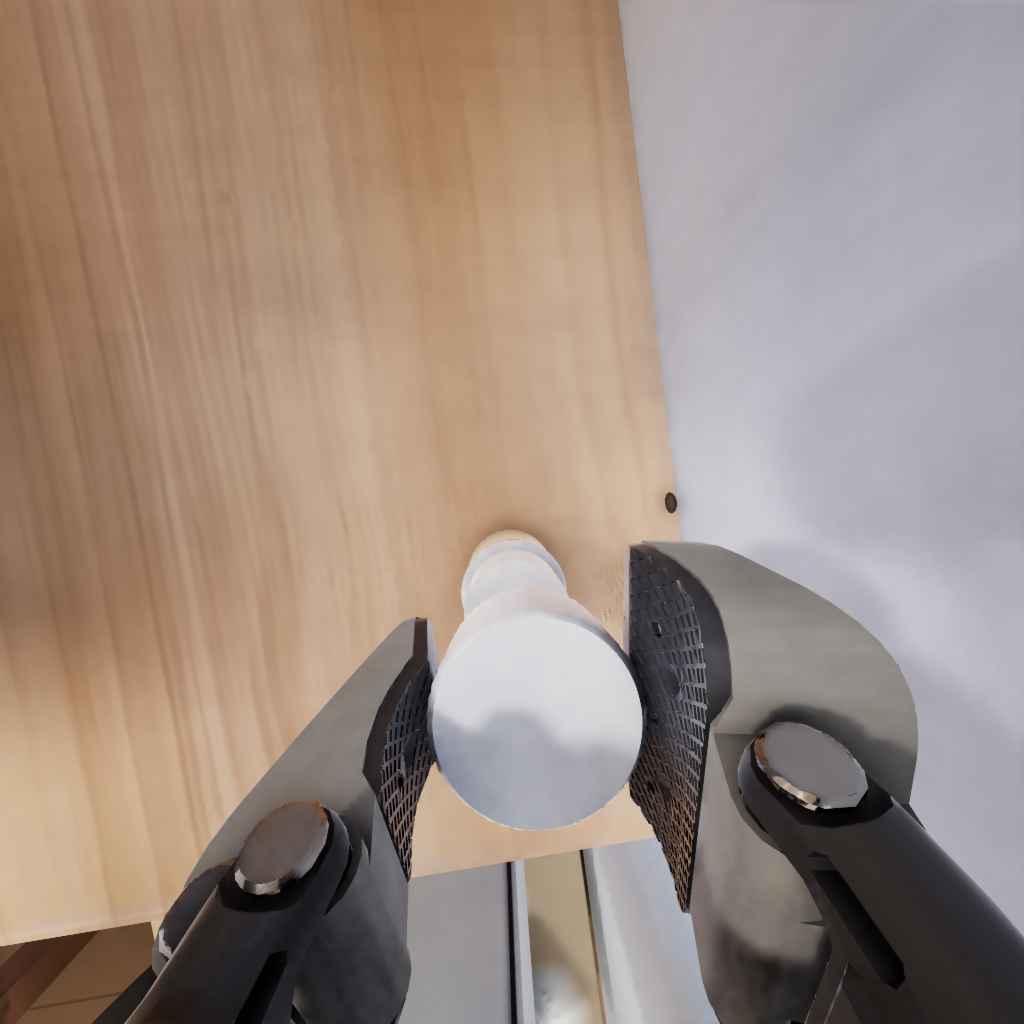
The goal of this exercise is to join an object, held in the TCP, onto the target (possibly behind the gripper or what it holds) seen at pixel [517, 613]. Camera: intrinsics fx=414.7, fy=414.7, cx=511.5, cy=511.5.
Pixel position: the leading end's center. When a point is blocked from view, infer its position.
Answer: (529, 670)

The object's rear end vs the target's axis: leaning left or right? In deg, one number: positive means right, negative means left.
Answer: -1

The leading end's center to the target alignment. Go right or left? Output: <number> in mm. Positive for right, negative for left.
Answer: -0.4

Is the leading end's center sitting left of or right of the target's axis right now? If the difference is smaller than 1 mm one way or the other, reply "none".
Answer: none

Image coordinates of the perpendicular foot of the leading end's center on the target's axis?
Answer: (525, 657)

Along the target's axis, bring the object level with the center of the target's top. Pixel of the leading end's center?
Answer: (521, 623)

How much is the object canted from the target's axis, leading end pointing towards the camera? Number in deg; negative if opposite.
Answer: -4

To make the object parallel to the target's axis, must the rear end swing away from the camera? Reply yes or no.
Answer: yes

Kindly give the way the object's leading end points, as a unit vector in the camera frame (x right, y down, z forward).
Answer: [-0.01, 0.02, 1.00]

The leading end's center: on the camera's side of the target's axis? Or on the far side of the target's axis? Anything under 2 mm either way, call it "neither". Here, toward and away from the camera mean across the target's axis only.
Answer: far side
